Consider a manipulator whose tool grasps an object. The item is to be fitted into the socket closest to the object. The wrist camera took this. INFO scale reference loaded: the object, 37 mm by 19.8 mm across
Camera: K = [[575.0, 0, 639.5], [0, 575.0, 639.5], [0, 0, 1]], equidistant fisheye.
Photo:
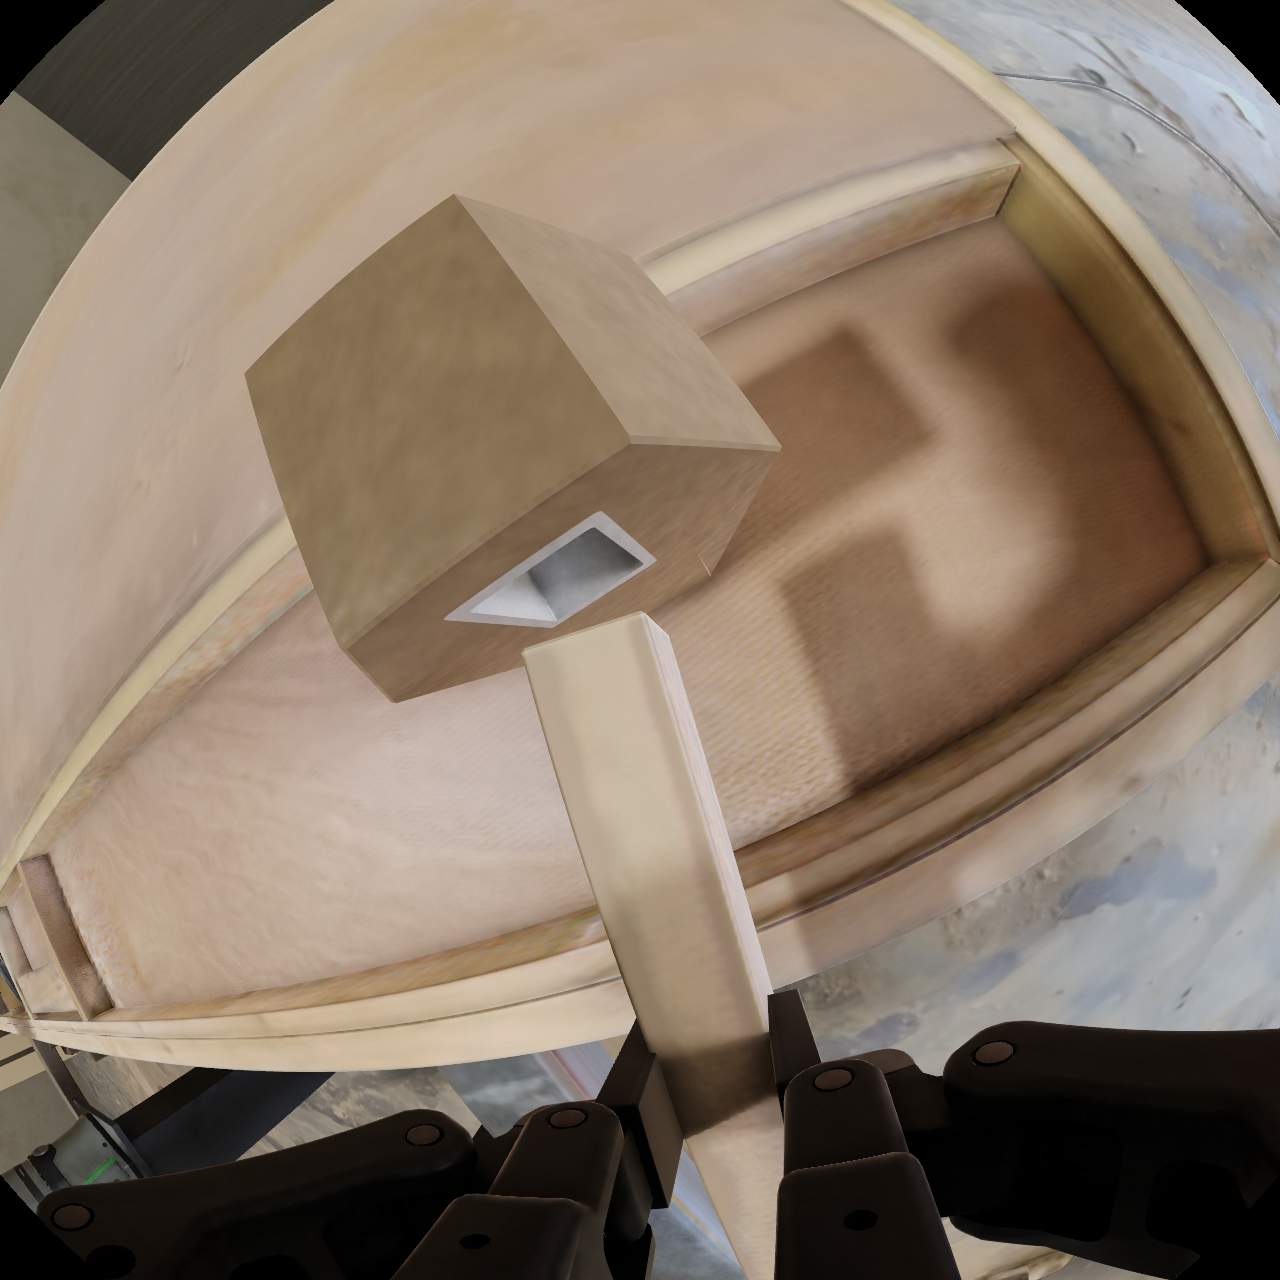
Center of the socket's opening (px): (570, 583)
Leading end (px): (605, 640)
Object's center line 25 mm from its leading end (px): (645, 775)
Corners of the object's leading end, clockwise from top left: (518, 649), (643, 609), (668, 633), (579, 661)
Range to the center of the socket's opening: 10.1 cm
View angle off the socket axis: 75.8 degrees
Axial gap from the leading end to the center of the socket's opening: 11.3 mm
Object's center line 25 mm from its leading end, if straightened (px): (677, 761)
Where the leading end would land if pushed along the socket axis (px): (573, 586)
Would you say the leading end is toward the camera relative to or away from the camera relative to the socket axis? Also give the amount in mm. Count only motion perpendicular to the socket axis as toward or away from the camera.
Away, 3.4 mm
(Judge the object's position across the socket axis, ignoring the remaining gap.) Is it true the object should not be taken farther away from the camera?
Yes
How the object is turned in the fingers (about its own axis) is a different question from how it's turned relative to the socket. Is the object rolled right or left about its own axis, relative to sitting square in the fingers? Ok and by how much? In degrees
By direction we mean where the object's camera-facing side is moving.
Left, 1.0 degrees
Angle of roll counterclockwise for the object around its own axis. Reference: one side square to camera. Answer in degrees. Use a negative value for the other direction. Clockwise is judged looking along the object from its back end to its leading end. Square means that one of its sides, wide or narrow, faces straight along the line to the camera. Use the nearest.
10.0
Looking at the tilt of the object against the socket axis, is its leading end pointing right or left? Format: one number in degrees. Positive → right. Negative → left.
14.2
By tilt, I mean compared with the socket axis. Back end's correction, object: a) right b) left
a
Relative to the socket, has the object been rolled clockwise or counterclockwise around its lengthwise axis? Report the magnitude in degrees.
Clockwise, 4.1 degrees
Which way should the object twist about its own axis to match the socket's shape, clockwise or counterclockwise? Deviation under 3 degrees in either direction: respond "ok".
Counterclockwise
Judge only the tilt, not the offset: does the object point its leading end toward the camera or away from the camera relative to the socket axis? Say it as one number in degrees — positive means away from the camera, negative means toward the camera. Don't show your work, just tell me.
0.7
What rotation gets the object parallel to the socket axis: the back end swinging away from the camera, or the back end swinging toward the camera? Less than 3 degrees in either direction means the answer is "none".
none
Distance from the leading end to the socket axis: 3.5 mm
